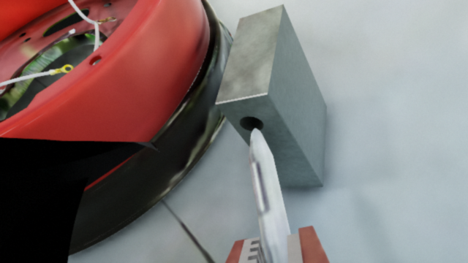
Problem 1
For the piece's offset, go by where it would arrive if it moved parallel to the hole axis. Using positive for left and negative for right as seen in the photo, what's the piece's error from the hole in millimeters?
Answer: -2 mm

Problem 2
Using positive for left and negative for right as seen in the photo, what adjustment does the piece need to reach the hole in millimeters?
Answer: +2 mm

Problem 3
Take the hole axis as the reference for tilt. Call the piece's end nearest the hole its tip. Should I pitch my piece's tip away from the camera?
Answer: No.

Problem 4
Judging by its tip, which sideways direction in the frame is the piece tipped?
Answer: Left

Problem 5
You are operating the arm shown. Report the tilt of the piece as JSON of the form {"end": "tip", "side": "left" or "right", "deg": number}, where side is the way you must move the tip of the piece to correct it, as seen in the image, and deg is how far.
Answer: {"end": "tip", "side": "right", "deg": 16}
